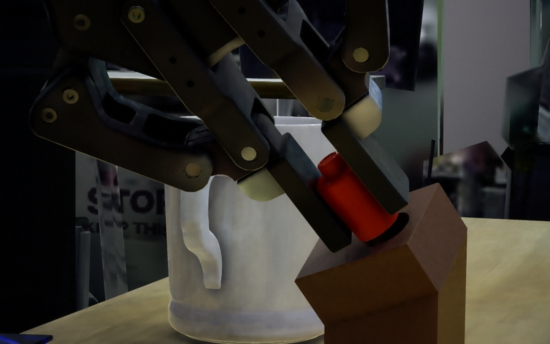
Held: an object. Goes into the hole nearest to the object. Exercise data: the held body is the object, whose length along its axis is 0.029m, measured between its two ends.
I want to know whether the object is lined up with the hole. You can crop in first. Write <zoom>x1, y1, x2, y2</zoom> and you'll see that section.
<zoom>280, 90, 450, 260</zoom>
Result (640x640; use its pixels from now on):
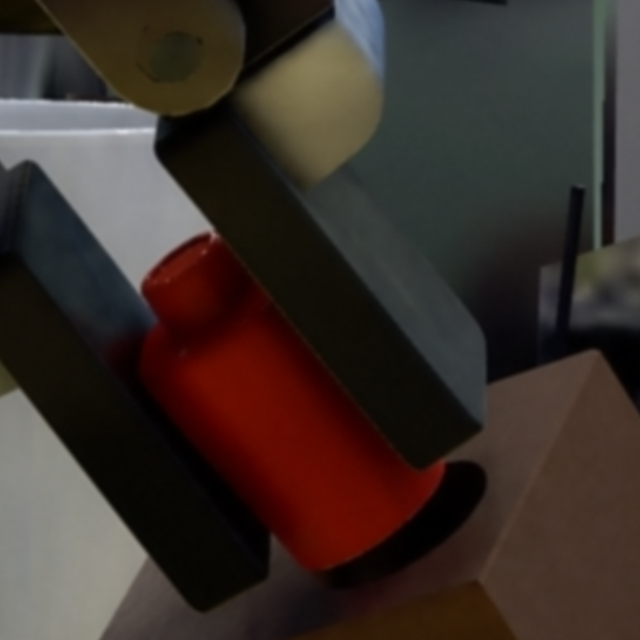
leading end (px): [372, 514]
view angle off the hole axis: 67.4°

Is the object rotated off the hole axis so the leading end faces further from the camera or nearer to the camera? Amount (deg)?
nearer, 4.6°

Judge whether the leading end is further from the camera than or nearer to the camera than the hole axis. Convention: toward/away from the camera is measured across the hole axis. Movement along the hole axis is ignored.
nearer
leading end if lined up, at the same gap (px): [378, 492]

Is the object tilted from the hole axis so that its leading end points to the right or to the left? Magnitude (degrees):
right, 3.8°

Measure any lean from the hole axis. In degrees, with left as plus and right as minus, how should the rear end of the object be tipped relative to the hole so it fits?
-3.8°
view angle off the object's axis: 72.3°
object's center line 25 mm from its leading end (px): [203, 290]
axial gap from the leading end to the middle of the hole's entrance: 3.5 mm
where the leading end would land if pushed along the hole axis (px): [393, 545]
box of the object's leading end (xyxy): [299, 456, 446, 572]
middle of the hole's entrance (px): [398, 524]
